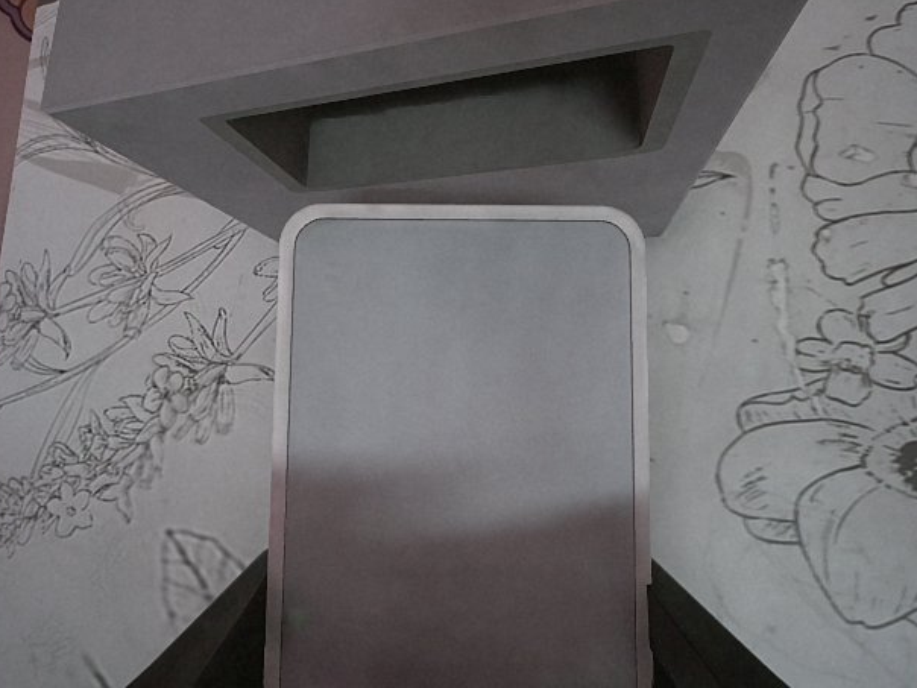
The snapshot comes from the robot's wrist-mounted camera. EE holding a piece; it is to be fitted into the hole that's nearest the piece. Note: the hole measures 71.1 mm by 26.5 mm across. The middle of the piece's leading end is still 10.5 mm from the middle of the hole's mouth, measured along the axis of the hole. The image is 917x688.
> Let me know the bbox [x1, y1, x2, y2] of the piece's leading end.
[297, 201, 628, 236]
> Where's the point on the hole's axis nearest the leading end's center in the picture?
[441, 190]
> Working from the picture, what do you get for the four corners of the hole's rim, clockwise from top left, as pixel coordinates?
[222, 120], [675, 43], [640, 150], [306, 189]
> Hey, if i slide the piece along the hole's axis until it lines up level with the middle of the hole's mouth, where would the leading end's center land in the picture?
[460, 173]
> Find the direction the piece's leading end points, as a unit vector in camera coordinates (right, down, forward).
[0.01, -1.00, 0.07]
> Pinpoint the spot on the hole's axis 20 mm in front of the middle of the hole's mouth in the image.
[440, 241]
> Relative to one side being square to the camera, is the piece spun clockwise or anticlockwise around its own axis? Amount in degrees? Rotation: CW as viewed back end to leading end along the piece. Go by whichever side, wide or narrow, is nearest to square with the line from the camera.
1 degree clockwise
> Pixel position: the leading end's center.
[460, 221]
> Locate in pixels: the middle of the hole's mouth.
[441, 136]
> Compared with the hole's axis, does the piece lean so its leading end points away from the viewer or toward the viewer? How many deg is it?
5 degrees toward
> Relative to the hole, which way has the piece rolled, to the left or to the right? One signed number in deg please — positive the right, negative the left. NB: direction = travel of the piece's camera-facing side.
14
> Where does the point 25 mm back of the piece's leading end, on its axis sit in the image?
[459, 341]
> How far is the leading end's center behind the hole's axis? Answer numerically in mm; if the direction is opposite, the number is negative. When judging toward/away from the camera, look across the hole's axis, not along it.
13.6
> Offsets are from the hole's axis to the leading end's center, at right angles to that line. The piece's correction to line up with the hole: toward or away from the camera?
Toward
